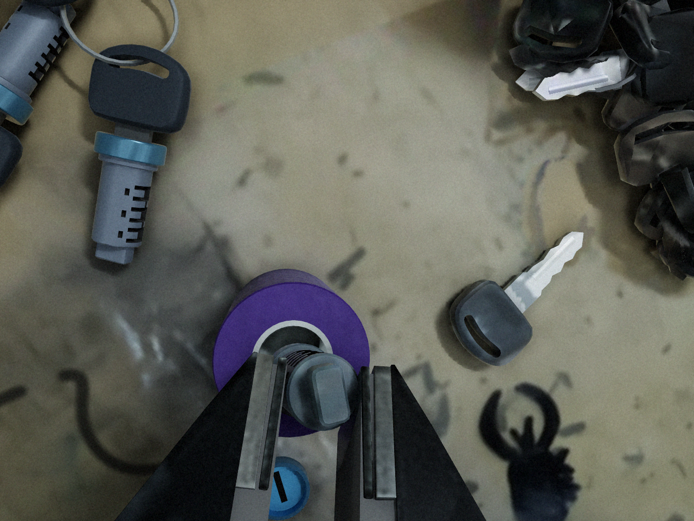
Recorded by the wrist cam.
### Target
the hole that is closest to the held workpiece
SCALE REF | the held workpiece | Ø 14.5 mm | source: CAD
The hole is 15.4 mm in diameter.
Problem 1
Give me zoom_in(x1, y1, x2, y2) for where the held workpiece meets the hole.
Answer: zoom_in(150, 251, 420, 521)
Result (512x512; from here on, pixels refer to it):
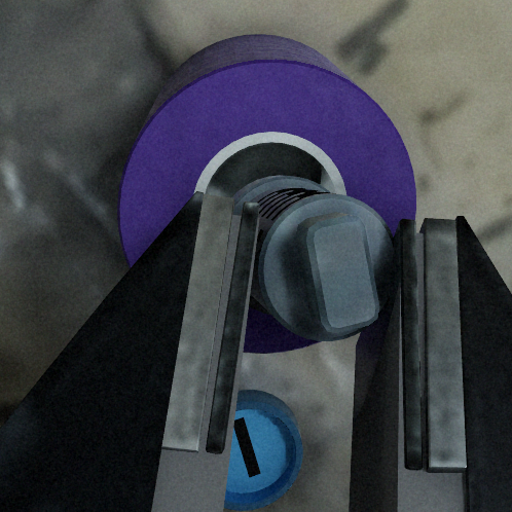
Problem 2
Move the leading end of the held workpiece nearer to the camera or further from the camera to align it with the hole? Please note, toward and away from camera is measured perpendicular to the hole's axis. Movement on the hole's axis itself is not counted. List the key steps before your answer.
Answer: Leading end at (278, 241), hole at (270, 208)
Gap along the axis ≈ 4.0 mm
Pushed straight in, it lands at (277, 231)
Its miss has a component of 24.0 px further from the camera
Scale that way ≈ 8.53 px/mm
Offset = 24.0 / 8.53 = 2.8 mm
Final answer: Nearer
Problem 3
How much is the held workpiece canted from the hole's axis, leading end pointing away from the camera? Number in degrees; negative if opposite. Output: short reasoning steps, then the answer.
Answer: Leading end at (278, 241)
30 mm back along its center line: (341, 272)
If it were straight, that would be at (299, 345)
The difference has a component of 58.0 px nearer to the camera
At about 11.99 px/mm, that's 58.0 / 11.99 = 4.8 mm
Its tail end leans asin(4.8 / 30) = 9° that way, so its leading end points further from the camera
Final answer: 9
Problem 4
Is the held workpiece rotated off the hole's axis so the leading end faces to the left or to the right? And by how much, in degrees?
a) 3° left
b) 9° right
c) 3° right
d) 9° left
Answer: d
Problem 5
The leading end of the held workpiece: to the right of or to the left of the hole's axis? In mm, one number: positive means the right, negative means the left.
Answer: 0.2
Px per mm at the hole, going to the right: 8.8
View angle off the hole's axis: 14°
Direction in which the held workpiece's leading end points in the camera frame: [-0.26, 0.13, 0.96]
